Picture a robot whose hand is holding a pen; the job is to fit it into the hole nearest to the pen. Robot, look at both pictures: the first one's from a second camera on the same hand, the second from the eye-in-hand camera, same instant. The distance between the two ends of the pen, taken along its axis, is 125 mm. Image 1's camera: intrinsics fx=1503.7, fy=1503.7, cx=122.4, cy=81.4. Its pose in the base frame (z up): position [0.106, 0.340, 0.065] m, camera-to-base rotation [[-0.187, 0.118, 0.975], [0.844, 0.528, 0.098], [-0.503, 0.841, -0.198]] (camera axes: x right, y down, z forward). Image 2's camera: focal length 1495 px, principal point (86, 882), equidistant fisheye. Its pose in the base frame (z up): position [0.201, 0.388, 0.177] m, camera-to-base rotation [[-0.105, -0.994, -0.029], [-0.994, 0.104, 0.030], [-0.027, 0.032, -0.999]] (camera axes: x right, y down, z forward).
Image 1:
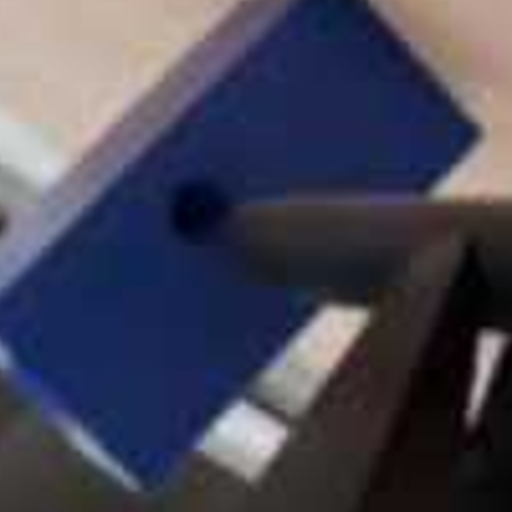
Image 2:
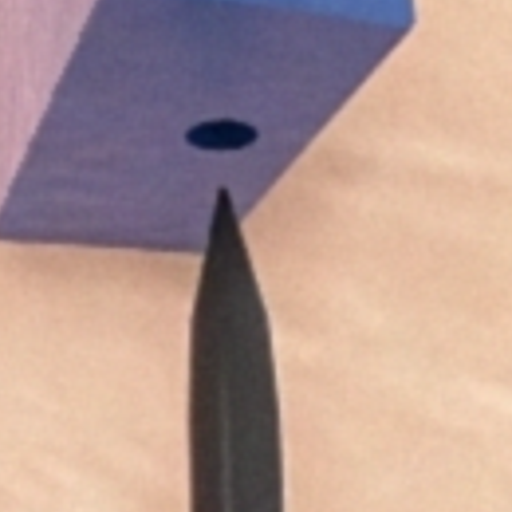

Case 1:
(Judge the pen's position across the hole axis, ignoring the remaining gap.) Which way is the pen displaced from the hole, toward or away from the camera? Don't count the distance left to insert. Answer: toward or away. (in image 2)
toward

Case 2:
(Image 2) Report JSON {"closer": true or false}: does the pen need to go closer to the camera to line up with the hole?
{"closer": false}

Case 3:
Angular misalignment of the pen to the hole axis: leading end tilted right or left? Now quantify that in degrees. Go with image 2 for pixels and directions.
right, 0.4 deg
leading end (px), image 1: (211, 240)
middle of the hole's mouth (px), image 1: (200, 213)
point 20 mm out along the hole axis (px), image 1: (262, 214)
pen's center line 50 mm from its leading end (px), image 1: (424, 258)
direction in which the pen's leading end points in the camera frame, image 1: [-0.26, 0.07, 0.96]
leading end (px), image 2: (223, 189)
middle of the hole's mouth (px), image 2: (221, 135)
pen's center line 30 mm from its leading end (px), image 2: (235, 485)
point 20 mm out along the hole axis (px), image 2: (232, 318)
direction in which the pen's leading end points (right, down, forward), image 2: [-0.02, -1.00, -0.03]
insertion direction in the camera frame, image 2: [-0.03, -1.00, -0.03]
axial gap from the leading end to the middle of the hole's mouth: 7 mm
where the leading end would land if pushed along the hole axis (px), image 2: (219, 122)
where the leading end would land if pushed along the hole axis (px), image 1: (190, 238)

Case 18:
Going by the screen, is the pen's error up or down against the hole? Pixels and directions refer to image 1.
The error is down on the screen.

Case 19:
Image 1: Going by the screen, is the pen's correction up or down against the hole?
The correction is up on the screen.
